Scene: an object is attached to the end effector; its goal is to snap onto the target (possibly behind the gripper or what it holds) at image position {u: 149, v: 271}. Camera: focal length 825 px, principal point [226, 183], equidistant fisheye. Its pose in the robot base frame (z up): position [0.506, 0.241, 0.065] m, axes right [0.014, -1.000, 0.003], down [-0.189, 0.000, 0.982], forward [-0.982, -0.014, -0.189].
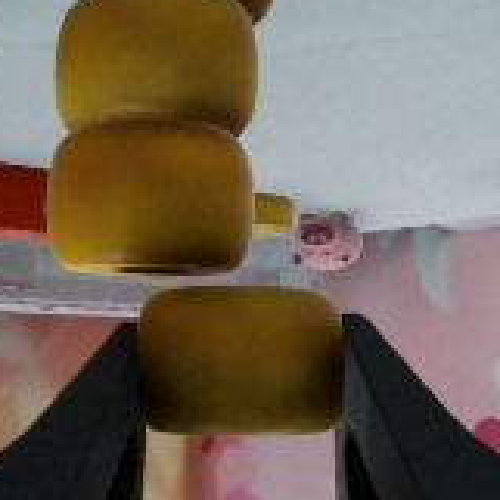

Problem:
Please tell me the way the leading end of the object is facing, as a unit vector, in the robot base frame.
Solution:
[-0.06, -0.01, -1.00]
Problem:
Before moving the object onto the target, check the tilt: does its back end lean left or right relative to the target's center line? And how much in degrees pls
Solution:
left, 1 degree
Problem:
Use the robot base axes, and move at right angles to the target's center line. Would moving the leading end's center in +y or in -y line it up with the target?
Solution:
+y
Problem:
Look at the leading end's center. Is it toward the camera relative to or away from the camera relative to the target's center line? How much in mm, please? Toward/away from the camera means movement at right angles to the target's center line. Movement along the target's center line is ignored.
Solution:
Can't tell exactly from this view: probably between 3.0 mm toward and 15.0 mm away. I'd look again from closer, or from another side.
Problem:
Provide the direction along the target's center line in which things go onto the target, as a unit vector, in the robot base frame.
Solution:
[0.00, 0.00, -1.00]
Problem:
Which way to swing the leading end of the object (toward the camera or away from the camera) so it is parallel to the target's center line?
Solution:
toward
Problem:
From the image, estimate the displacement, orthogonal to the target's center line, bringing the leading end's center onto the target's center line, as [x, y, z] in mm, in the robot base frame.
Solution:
[-0.5, 12.4, 0.0]
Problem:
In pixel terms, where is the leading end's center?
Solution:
[241, 295]
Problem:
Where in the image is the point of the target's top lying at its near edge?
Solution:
[144, 262]
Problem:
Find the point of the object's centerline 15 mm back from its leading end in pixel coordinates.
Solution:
[240, 406]
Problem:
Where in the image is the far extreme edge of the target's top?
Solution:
[154, 278]
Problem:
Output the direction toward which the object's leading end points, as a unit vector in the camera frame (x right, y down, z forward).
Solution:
[0.01, -0.97, 0.25]
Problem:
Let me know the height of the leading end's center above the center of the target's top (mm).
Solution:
3.2 mm
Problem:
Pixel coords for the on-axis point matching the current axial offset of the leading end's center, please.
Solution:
[149, 295]
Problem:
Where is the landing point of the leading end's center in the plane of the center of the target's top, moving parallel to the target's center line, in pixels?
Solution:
[241, 271]
